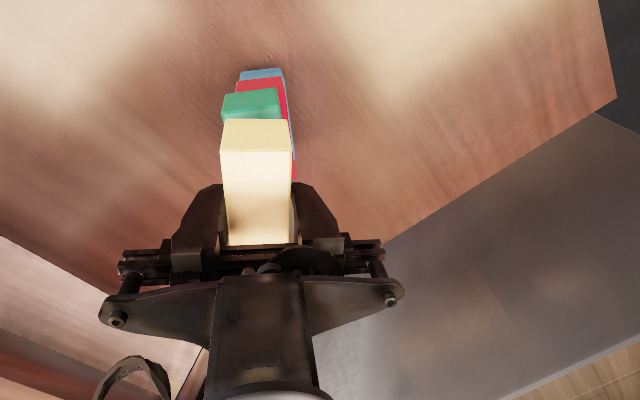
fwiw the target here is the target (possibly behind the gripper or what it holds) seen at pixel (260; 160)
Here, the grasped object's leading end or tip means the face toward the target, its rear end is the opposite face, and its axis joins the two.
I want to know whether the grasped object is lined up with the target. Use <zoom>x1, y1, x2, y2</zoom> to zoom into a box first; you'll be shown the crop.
<zoom>150, 50, 370, 270</zoom>
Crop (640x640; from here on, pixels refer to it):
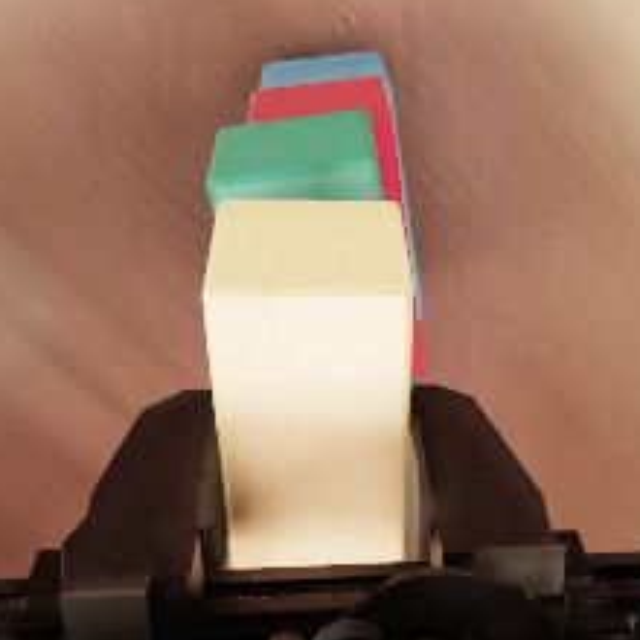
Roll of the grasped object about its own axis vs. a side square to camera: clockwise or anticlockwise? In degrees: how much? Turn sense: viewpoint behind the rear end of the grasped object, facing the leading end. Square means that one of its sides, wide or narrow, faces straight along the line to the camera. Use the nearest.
0°
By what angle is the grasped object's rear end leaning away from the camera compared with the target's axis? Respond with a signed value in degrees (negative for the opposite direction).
4
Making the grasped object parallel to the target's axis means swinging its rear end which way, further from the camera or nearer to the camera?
nearer
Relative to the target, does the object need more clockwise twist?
No.
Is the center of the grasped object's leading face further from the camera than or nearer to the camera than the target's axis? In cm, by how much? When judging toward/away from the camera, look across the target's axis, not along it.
0.06 cm nearer
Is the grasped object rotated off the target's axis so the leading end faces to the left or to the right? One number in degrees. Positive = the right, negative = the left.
0
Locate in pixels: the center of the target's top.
(322, 320)
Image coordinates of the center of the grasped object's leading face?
(314, 359)
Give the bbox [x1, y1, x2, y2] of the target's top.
[202, 155, 423, 461]
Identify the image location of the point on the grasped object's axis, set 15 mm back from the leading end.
(315, 410)
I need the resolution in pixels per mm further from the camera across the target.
4.7
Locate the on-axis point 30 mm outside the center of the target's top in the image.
(325, 407)
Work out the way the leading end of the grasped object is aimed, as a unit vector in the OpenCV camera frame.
[-0.15, -0.61, 0.78]
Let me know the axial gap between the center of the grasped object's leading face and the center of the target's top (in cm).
1.53
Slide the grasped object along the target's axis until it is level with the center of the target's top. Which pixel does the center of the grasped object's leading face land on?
(313, 318)
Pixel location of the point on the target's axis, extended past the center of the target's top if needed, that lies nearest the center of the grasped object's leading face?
(324, 362)
